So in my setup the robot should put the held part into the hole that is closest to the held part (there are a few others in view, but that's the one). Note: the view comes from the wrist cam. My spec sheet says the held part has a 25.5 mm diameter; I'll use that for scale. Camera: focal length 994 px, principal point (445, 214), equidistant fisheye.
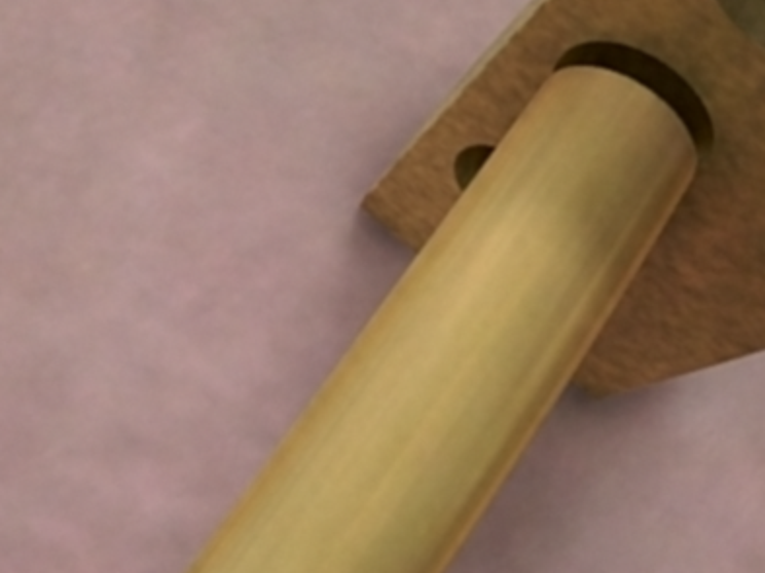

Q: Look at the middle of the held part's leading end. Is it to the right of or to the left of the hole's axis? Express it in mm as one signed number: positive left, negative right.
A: 0.1
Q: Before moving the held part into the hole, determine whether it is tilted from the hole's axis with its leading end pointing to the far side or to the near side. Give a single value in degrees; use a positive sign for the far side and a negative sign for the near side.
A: -5
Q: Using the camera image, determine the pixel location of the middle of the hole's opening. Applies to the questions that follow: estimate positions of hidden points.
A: (631, 112)
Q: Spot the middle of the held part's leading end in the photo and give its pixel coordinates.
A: (620, 126)
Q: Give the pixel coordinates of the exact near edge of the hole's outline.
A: (664, 62)
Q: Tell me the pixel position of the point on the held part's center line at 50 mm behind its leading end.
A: (430, 409)
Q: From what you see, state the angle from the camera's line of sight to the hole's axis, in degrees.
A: 52°
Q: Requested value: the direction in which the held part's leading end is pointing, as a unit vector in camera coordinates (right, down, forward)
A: [0.55, -0.74, 0.38]
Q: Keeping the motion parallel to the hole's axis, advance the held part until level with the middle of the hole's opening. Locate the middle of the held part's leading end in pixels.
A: (630, 112)
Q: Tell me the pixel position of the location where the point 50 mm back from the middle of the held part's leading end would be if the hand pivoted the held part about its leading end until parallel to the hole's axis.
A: (435, 401)
